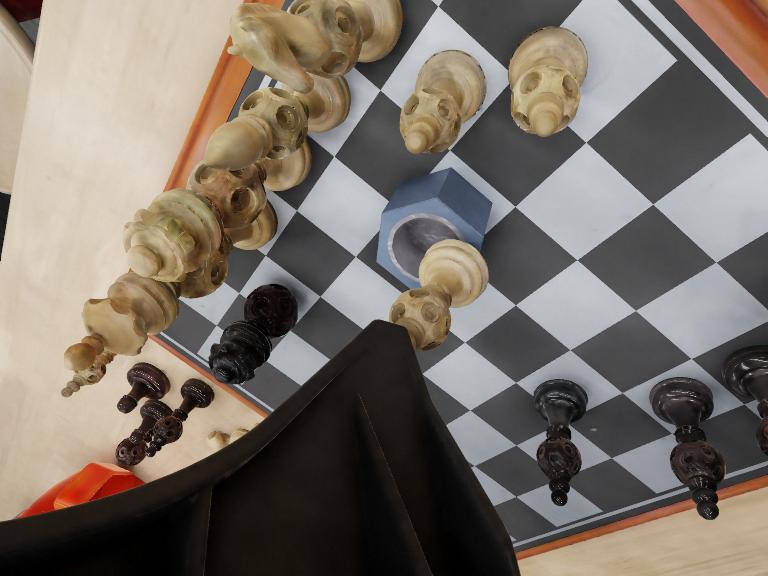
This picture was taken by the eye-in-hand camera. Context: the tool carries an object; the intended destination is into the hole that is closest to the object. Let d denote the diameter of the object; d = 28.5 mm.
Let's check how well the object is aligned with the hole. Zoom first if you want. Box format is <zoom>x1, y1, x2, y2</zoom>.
<zoom>330, 200, 560, 430</zoom>
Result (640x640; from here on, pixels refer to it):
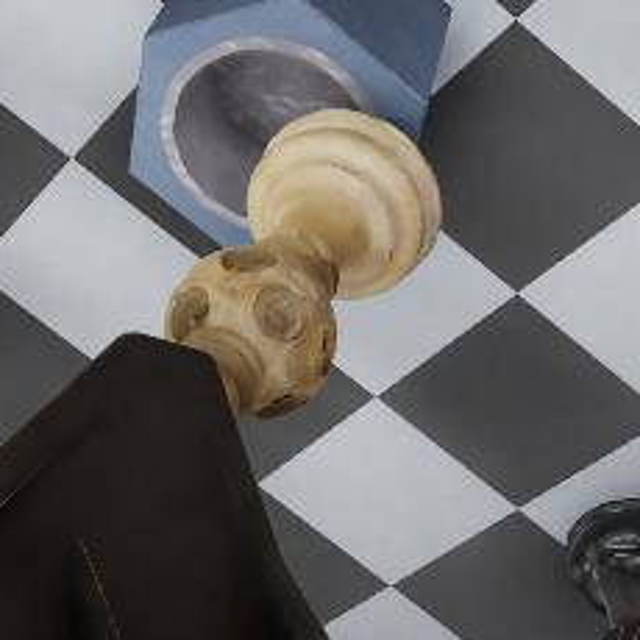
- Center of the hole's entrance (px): (269, 140)
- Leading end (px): (349, 197)
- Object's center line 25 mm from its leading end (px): (291, 270)
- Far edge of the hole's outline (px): (243, 218)
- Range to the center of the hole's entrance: 21.1 cm
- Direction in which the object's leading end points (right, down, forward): [0.43, -0.42, 0.80]
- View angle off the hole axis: 33°
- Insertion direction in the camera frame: [0.28, -0.56, 0.78]
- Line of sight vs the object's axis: 30°
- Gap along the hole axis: 7 mm
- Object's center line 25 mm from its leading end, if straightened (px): (318, 296)
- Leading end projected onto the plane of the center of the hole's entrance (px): (356, 174)

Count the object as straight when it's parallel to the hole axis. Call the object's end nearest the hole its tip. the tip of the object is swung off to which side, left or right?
right

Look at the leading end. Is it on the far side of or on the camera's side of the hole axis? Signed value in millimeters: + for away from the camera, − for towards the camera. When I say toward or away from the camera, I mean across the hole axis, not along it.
0

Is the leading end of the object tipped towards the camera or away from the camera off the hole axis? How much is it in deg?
5° away

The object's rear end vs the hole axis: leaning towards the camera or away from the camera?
Towards
